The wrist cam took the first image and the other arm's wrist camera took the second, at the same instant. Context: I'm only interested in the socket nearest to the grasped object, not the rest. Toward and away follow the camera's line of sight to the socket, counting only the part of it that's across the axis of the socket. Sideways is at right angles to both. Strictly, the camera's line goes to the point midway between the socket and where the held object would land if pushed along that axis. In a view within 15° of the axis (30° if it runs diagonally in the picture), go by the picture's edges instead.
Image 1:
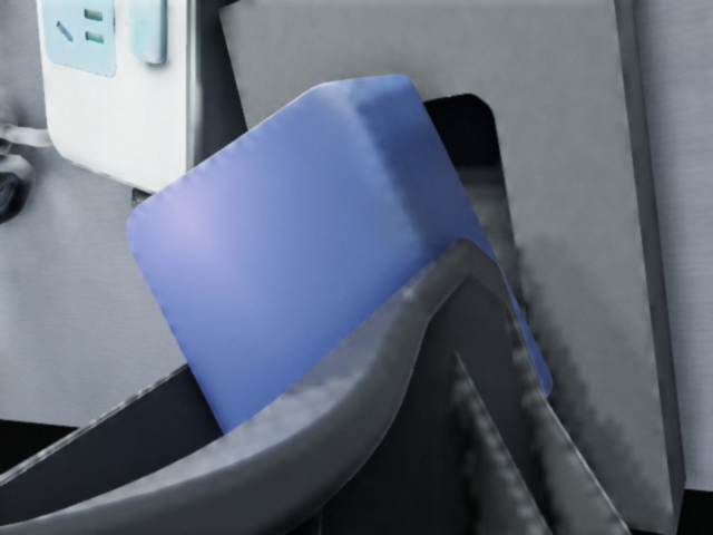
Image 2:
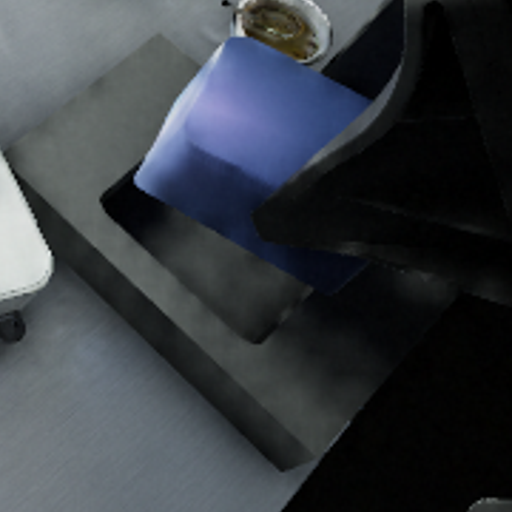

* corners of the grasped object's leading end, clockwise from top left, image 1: [220, 178], [408, 62], [561, 390], [351, 442]
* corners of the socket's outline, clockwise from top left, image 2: [92, 200], [188, 120], [348, 254], [254, 351]
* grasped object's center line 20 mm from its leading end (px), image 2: [281, 155]
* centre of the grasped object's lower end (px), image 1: [376, 275]
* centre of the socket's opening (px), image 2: [219, 227]
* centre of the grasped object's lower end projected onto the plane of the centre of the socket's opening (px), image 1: [421, 247]

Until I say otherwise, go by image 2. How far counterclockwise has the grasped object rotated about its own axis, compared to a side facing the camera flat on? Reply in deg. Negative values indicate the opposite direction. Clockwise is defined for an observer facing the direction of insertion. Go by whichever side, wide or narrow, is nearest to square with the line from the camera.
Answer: +14

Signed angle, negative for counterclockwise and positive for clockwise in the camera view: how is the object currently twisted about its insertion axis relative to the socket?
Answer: -16°

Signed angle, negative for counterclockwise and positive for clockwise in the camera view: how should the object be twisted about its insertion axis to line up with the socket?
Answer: 16°
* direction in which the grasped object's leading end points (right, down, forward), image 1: [0.45, -0.28, 0.85]
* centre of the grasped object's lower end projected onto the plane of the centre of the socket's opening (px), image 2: [222, 215]
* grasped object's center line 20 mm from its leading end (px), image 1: [334, 304]
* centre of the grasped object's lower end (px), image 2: [251, 186]

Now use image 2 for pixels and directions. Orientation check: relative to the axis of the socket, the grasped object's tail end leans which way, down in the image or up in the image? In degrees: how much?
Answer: 1 deg up

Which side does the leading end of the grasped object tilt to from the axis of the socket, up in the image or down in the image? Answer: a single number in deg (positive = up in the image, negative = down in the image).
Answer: -1
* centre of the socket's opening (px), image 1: [405, 256]

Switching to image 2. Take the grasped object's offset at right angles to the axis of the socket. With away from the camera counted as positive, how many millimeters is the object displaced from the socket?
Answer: 5.2 mm

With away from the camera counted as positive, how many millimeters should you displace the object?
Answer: -5.2 mm
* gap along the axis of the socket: 23.3 mm

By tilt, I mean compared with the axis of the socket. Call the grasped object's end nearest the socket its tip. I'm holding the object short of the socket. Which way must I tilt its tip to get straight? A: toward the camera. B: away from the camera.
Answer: B

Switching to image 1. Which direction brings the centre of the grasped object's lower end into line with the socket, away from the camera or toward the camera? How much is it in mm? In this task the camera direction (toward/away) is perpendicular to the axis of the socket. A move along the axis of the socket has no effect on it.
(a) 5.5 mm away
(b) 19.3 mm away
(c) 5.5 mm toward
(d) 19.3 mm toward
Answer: a

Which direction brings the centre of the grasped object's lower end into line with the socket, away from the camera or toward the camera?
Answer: away
